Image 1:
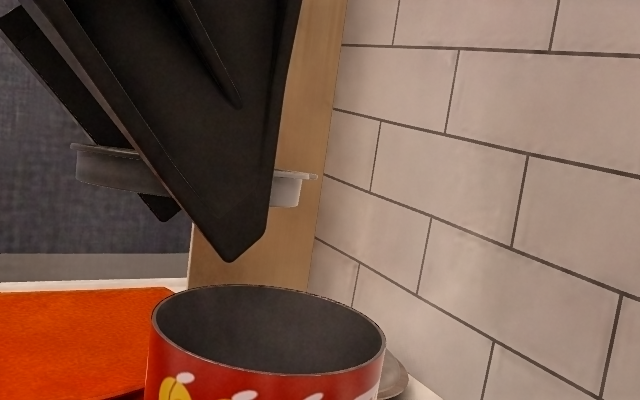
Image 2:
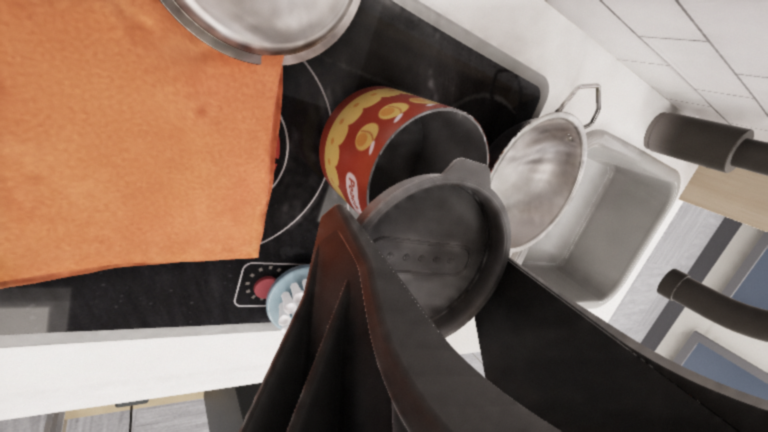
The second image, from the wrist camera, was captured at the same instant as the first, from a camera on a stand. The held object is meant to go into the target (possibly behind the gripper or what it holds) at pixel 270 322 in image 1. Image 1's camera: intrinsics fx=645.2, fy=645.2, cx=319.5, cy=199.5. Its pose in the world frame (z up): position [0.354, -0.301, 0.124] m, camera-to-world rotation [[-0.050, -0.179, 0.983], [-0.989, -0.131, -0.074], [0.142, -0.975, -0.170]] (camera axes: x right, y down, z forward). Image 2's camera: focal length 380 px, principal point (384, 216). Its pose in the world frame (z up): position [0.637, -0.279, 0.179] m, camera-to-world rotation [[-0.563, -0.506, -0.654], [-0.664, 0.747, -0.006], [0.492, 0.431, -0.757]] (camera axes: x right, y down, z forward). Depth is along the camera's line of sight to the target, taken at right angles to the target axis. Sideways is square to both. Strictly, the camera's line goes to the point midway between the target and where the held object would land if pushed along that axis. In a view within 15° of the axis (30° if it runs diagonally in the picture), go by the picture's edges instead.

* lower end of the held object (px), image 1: (190, 193)
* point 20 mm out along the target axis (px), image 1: (280, 253)
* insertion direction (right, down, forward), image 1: [-0.14, 0.98, 0.17]
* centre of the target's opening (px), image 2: (432, 183)
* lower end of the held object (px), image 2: (419, 256)
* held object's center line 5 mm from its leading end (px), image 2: (426, 262)
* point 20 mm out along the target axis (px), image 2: (462, 201)
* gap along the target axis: 31.3 mm
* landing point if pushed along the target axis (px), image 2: (377, 217)
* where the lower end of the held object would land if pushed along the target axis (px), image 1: (178, 298)
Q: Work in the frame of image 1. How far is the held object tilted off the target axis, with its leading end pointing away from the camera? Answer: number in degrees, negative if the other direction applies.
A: -7
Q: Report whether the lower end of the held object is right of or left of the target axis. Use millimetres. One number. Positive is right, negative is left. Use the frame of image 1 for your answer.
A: -26.7
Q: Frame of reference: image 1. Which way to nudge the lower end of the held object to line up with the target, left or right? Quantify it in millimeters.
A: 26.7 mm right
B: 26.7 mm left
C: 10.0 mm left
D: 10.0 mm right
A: A
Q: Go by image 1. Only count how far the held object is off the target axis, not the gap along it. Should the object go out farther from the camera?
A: No
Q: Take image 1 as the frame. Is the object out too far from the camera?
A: Yes
